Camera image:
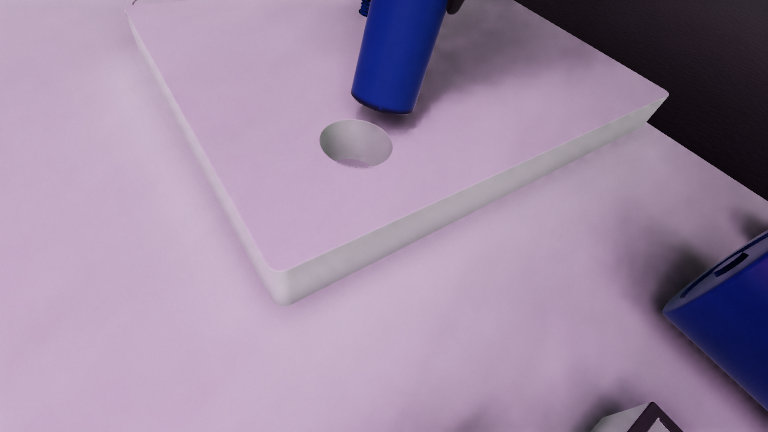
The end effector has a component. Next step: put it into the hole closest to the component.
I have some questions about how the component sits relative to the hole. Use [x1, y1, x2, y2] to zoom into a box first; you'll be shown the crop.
[230, 0, 490, 260]
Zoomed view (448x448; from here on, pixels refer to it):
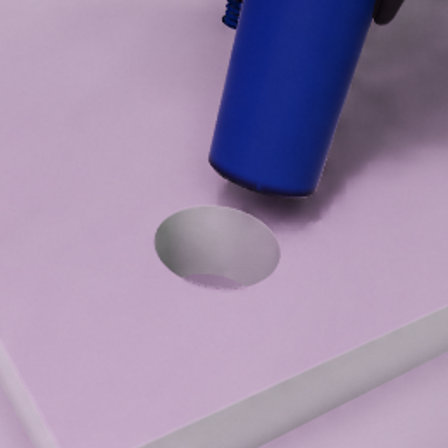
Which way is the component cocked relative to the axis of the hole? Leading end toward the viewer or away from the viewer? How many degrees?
Toward, 16°
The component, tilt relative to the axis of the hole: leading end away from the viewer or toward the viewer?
Toward
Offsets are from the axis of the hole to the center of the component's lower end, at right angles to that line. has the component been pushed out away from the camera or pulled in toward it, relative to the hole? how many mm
pushed out away from the camera, 8.2 mm
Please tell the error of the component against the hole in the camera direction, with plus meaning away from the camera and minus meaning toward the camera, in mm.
+8.2 mm
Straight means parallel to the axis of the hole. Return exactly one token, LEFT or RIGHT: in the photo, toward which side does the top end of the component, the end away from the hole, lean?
RIGHT
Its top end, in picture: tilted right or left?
right
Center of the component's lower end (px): (262, 176)
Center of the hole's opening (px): (218, 244)
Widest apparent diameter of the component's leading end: 112 px
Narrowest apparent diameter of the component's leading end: 34 px
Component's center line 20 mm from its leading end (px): (305, 17)
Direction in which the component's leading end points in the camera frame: [-0.27, 0.79, 0.55]
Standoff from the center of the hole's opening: 6.3 mm
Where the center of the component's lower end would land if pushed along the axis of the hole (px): (255, 213)
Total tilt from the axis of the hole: 17°
